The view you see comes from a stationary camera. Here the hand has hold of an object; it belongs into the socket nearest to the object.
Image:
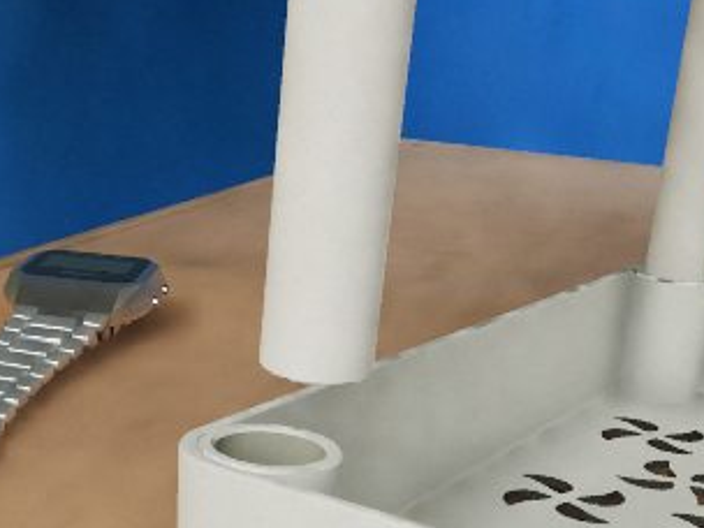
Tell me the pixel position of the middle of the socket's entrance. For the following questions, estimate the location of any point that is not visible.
[270, 446]
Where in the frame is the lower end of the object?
[316, 366]
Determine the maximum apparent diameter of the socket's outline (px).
113 px
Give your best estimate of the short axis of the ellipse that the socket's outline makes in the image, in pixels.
36 px
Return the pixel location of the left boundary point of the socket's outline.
[214, 441]
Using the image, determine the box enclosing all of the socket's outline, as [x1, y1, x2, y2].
[214, 428, 326, 465]
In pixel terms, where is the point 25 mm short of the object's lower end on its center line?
[339, 129]
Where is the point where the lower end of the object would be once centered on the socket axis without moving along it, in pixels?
[277, 361]
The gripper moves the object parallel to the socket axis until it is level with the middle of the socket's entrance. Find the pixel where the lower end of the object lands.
[308, 451]
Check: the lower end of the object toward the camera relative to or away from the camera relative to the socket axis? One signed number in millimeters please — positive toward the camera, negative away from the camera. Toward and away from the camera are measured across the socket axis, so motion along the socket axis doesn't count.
0.8
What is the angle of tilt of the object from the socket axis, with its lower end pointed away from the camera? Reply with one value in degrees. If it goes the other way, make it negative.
4
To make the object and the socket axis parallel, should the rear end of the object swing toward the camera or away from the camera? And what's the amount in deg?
Away, 4 deg
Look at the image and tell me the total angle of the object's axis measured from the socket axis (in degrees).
4 deg
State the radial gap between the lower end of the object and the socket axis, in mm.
4.2 mm
